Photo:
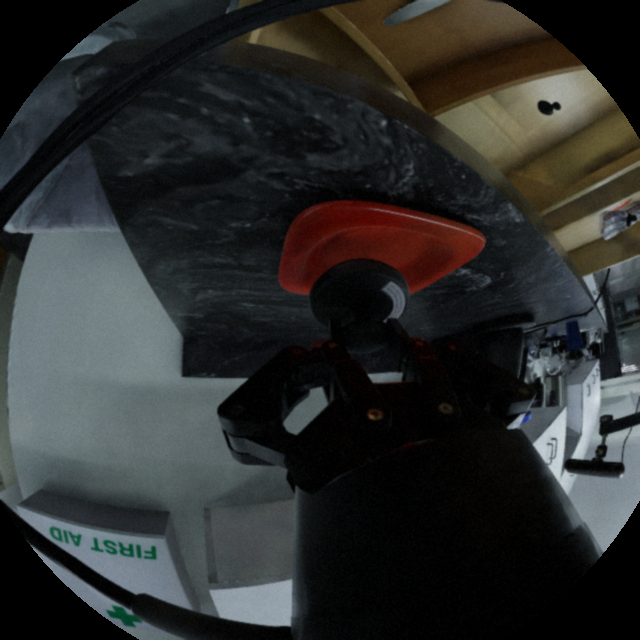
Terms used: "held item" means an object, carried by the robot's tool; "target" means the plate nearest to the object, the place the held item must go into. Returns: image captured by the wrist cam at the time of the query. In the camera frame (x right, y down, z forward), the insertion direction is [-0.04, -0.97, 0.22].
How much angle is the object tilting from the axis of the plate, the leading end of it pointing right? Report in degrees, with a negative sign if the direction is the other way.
-4

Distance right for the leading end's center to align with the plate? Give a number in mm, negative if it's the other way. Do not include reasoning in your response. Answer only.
+15.1

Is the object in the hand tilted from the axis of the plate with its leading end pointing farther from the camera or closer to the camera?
Farther

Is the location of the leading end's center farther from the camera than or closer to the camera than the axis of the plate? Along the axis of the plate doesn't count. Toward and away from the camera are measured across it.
Closer

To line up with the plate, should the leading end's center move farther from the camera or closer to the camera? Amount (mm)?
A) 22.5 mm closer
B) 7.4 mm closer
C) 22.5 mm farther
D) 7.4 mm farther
D

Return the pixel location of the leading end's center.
(358, 292)

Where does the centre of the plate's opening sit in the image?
(375, 270)

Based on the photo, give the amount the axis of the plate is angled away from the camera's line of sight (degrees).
67 deg

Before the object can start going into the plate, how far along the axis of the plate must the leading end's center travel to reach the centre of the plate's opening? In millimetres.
20.1 mm

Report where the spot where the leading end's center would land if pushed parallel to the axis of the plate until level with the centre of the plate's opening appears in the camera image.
(356, 268)

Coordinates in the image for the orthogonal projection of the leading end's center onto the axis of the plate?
(378, 293)
